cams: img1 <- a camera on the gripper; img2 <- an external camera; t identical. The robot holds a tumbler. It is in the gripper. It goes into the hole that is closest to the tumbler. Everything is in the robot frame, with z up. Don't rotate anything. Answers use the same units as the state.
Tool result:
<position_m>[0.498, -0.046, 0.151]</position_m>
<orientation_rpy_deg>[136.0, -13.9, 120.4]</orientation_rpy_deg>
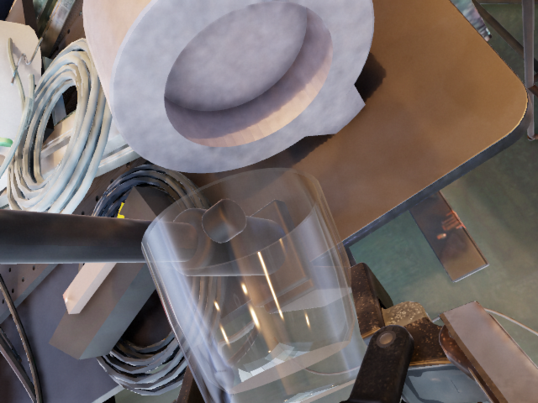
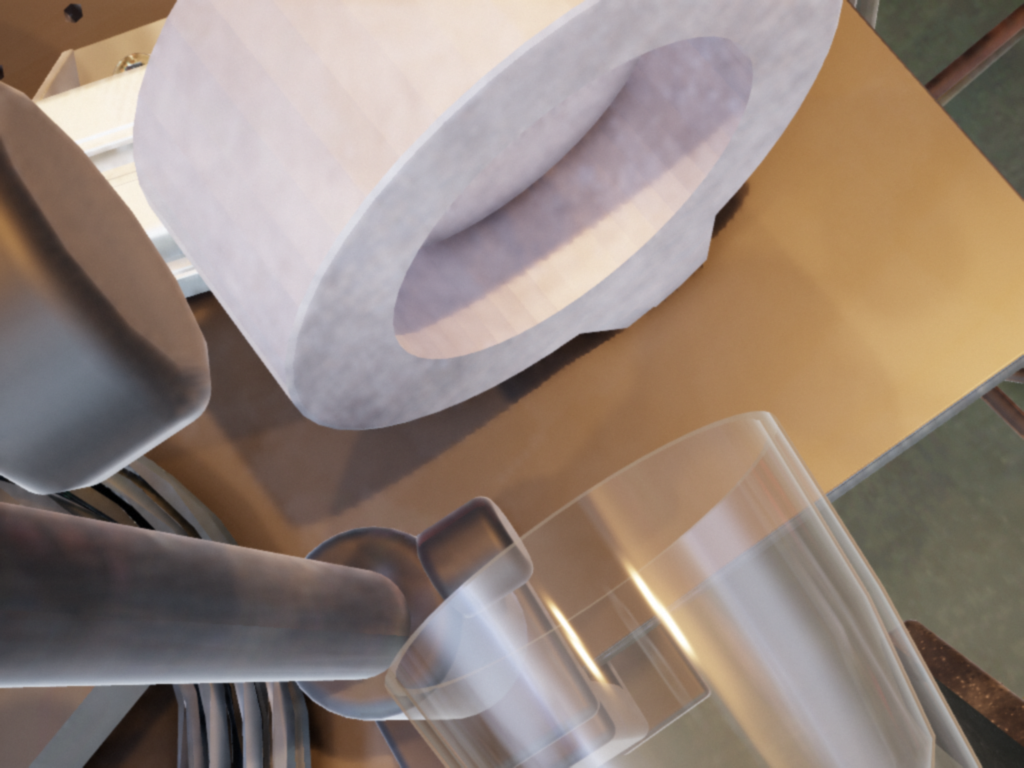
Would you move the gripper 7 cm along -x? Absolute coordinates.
[0.428, -0.046, 0.151]
